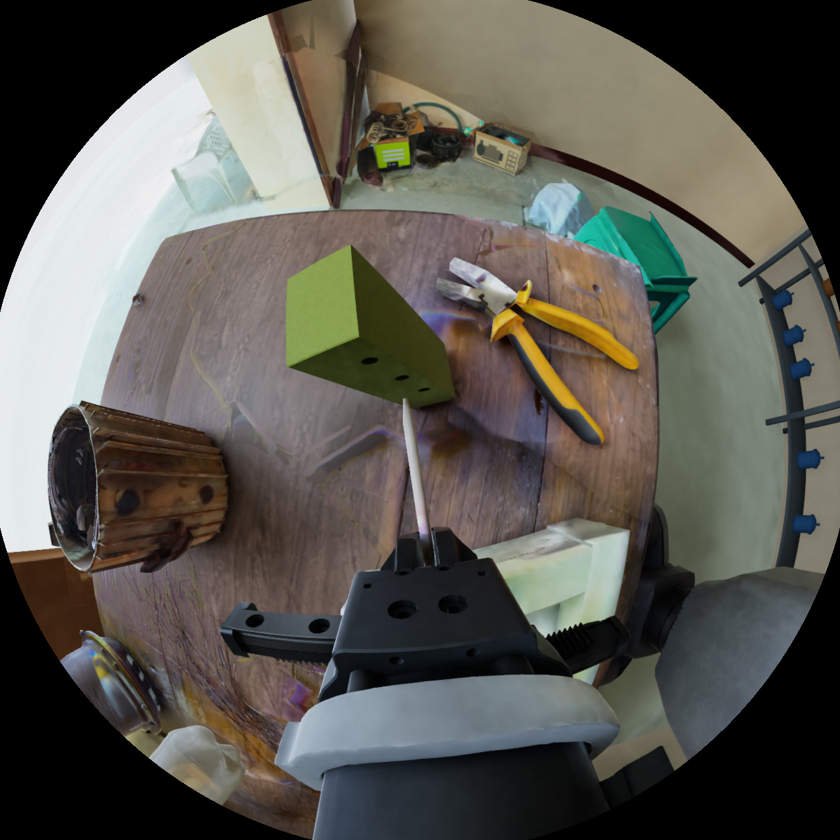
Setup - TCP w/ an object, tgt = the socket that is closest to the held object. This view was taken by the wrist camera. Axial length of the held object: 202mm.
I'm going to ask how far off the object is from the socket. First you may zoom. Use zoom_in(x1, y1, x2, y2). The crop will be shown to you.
zoom_in(330, 350, 430, 450)
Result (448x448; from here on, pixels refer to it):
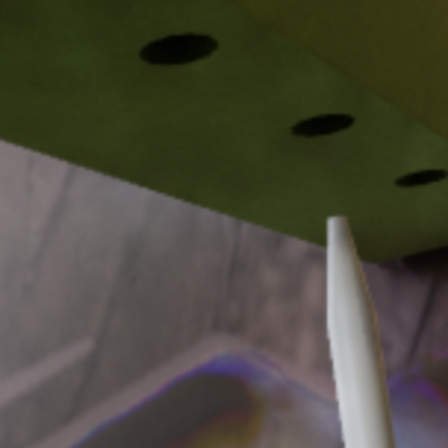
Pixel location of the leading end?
(337, 218)
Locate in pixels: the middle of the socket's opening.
(322, 125)
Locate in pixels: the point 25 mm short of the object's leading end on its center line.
(369, 430)
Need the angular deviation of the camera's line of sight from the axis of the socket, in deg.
72°
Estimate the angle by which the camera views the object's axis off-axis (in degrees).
71°
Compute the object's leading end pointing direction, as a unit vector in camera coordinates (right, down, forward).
[-0.16, -0.96, 0.24]
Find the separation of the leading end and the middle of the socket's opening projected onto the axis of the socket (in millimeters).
11.9 mm
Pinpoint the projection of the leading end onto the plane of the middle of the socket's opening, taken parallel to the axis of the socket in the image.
(320, 121)
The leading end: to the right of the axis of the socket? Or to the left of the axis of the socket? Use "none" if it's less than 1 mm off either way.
none
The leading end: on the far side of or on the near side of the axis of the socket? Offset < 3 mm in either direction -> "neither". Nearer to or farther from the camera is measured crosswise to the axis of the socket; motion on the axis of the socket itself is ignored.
neither
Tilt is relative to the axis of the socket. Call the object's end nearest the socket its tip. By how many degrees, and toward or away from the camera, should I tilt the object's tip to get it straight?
4 degrees, toward the camera.
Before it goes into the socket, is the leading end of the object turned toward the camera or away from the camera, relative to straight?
away
